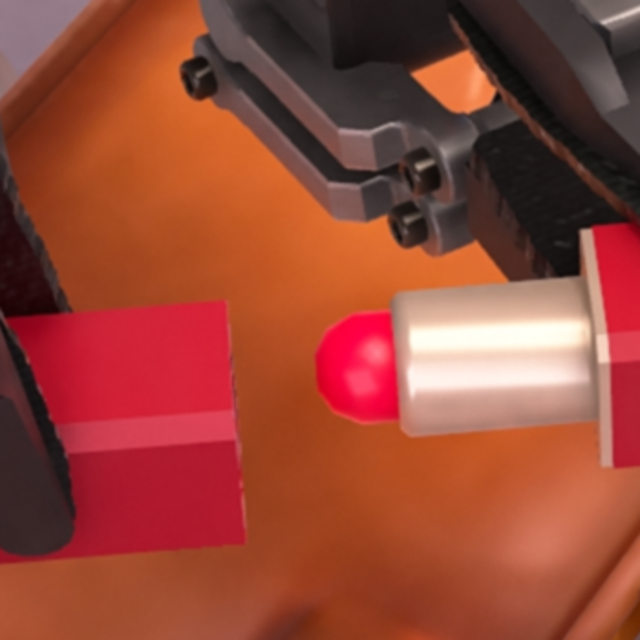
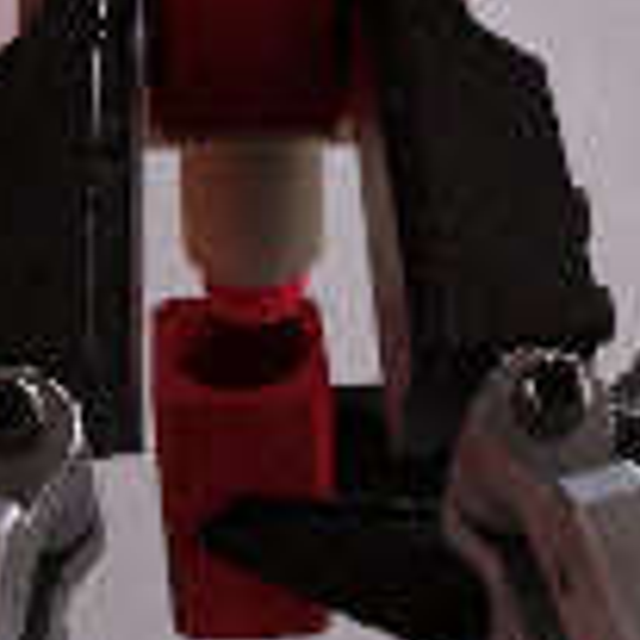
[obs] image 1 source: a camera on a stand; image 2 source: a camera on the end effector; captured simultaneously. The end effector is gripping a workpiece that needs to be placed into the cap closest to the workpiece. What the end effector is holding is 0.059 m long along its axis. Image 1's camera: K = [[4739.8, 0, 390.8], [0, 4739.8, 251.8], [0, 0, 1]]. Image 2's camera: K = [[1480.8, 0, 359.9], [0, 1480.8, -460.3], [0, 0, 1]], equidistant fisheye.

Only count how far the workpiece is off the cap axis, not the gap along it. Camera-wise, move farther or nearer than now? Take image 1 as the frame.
Nearer
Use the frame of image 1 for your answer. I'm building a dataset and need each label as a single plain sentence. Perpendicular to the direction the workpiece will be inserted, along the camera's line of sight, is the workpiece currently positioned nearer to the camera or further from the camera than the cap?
It is positioned further from the camera.
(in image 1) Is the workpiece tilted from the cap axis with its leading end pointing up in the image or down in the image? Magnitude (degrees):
0 deg
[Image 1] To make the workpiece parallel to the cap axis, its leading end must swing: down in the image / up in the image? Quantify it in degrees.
0 deg
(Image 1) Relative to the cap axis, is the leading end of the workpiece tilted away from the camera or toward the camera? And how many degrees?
0 deg
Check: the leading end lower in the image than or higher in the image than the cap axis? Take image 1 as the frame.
higher
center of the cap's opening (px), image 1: (236, 421)
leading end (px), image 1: (316, 372)
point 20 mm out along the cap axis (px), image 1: (423, 406)
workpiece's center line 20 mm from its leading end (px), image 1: (502, 356)
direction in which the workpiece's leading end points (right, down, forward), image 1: [-1.00, 0.09, -0.02]
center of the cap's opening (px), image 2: (238, 346)
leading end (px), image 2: (255, 310)
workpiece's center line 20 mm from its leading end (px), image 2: (251, 167)
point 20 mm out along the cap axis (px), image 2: (232, 212)
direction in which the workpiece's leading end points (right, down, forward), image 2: [-0.01, 0.99, 0.14]
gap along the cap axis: 9 mm
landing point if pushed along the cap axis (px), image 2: (257, 368)
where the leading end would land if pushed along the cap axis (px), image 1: (233, 379)
